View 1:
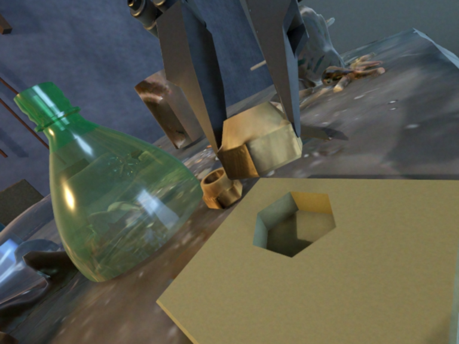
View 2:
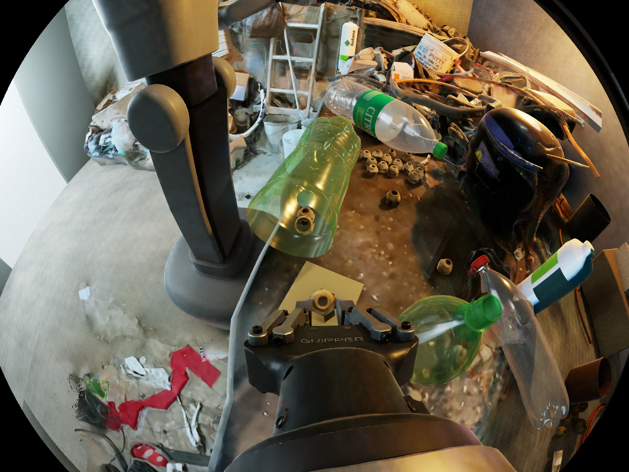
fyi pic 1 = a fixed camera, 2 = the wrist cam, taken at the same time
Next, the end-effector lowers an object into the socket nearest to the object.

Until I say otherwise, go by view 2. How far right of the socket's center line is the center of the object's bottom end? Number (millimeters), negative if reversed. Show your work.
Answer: Bottom at [322, 303], socket at [322, 308]
Gap along the axis ≈ 23.6 mm
Pushed straight in, it lands at [321, 310]
Its miss has a component of 0.5 px left
Scale that way ≈ 0.91 px/mm
Offset = 0.5 / 0.91 = 0.5 mm
So: -0.5
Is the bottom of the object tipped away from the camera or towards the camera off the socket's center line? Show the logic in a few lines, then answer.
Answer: If it were straight, the object would be seen about 21° from end-on
It's seen about 7° from end-on
Its top leans 21 - 7 = 14° towards the camera, so its bottom points away from the camera
So: away
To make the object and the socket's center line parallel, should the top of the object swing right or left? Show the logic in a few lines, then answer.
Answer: Bottom at [322, 303]
10 mm back along its center line: [322, 302]
If it were straight, that would be at [322, 299]
The difference has a component of 0.3 px right
At about 1.03 px/mm, that's 0.3 / 1.03 = 0.3 mm
Its top leans asin(0.3 / 10) = 2° that way, so its bottom points left
So: left
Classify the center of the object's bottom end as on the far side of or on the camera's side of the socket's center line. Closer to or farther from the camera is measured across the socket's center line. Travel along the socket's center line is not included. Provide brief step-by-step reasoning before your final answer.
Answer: View 2: bottom at [322, 303], socket at [322, 308]
View 1: bottom at [267, 163], socket at [290, 218]
Let g be the gap along the axis, d the offset away from view 2's camera, and s the offset to the right in view 2
s ≈ -0.5 mm
In view 2 it looks 5.6 mm out along the axis: 0.33 g + 0.94 d = 5.6
In view 1 it looks 19.2 mm out along the axis: 0.76 g - 0.57 d + 0.3 s = 19.2
Solving: g = 23.7 mm, d = -2.4 mm
So: camera's side
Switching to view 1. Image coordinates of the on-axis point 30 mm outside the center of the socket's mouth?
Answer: [255, 151]
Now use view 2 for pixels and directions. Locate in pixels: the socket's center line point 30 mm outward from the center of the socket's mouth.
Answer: [323, 298]
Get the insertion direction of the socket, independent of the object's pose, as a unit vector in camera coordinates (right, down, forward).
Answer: [0.00, 0.60, 0.80]
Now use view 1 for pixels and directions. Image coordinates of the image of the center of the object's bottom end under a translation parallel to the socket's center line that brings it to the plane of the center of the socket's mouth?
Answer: [292, 214]
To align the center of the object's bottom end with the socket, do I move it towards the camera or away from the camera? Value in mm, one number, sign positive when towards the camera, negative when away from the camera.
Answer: 1.9
